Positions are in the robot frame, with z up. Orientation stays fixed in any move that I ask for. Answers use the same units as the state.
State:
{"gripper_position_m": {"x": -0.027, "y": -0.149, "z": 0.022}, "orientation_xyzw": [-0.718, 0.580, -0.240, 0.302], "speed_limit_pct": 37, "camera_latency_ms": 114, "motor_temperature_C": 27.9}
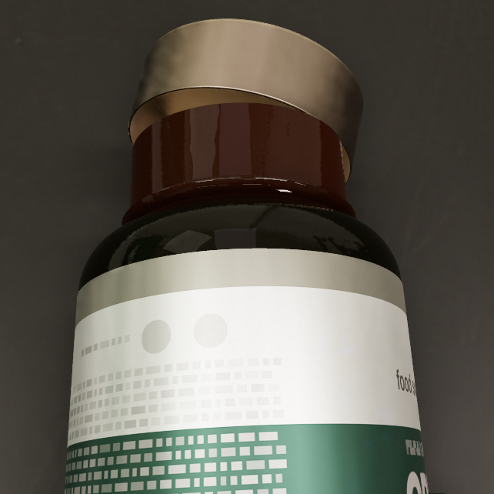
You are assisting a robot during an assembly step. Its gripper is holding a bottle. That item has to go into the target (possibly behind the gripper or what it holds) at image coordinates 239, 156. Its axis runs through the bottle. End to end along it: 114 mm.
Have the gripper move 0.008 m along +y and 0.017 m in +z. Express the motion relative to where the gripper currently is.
{"x": 0.000, "y": 0.008, "z": 0.017}
